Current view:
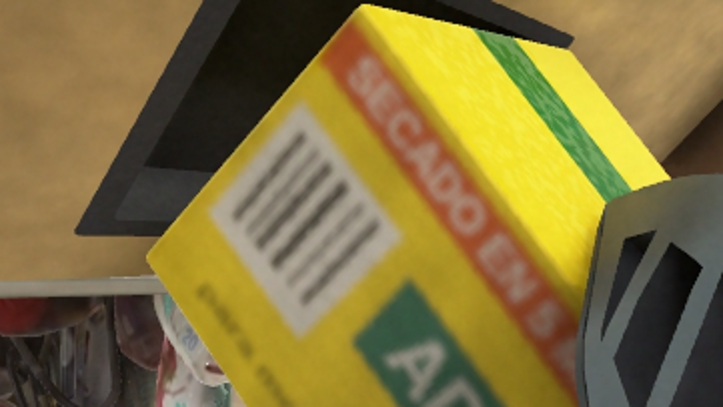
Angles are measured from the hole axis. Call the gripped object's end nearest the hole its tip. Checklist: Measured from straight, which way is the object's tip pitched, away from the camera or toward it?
The tip is pitched 12.0° toward the camera.

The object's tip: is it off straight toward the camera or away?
Toward, by 12.0°.

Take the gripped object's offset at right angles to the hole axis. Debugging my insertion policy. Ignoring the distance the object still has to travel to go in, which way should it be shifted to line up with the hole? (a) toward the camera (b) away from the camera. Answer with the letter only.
b

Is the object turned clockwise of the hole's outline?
Yes.

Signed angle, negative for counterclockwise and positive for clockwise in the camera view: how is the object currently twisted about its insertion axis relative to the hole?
1.5°

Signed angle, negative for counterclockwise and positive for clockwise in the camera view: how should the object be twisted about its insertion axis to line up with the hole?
-1.5°
